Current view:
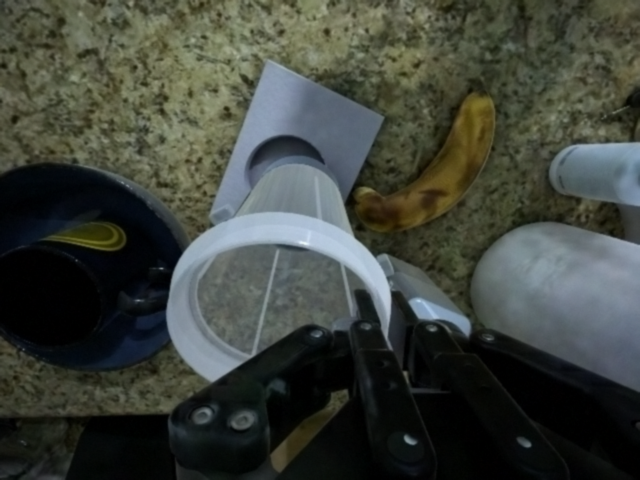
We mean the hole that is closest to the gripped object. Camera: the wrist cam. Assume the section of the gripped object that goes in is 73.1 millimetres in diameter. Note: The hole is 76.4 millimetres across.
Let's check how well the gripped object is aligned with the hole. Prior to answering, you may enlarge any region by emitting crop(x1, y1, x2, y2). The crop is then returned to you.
crop(160, 80, 460, 380)
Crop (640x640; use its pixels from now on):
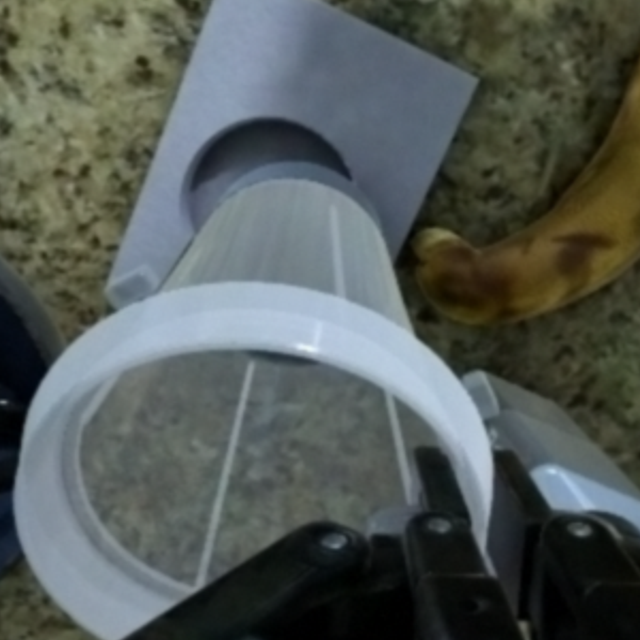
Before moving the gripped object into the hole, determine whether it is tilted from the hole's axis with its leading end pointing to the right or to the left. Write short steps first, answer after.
Leading end at (295, 247)
50 mm back along its center line: (288, 303)
If it were straight, that would be at (292, 264)
The difference has a component of 5.6 px to the left
At about 2.95 px/mm, that's 5.6 / 2.95 = 1.9 mm
Its back end leans asin(1.9 / 50) = 2° that way, so its leading end points to the right
Final answer: Right
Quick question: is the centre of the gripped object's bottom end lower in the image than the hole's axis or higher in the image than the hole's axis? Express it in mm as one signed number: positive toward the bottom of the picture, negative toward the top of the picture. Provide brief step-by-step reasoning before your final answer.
Leading end at (295, 247), hole at (270, 210)
Gap along the axis ≈ 19.5 mm
Pushed straight in, it lands at (296, 241)
Its miss has a component of 31.1 px toward the bottom of the picture
Scale that way ≈ 2.36 px/mm
Offset = 31.1 / 2.36 = 13.2 mm
Final answer: 13.2
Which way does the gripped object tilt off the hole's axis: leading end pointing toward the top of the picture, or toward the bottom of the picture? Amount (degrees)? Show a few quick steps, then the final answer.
Leading end at (295, 247)
50 mm back along its center line: (288, 303)
If it were straight, that would be at (292, 264)
The difference has a component of 39.4 px toward the bottom of the picture
At about 2.92 px/mm, that's 39.4 / 2.92 = 13.5 mm
Its back end leans asin(13.5 / 50) = 16° that way, so its leading end points toward the top of the picture
Final answer: 16° up
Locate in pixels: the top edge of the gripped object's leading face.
(292, 160)
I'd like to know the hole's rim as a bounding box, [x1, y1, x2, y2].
[180, 116, 359, 298]
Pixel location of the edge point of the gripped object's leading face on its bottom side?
(298, 323)
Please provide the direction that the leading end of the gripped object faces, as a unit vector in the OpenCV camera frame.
[0.00, -0.50, 0.87]
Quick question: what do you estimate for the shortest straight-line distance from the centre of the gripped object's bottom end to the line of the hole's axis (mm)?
17.3
